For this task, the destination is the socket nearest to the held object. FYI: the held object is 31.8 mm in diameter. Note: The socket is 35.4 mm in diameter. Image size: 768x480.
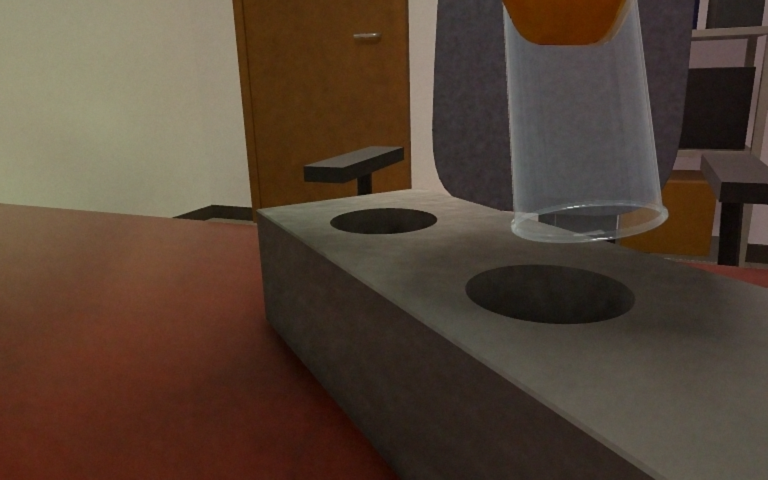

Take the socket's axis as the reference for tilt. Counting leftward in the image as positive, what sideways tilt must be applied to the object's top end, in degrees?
-8.1°

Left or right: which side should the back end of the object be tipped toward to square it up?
Right

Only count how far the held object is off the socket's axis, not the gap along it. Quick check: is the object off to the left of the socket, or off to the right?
It's off to the right.

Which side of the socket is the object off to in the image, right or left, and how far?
Right, 7.2 mm

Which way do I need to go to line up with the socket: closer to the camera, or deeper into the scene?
Closer to the camera.
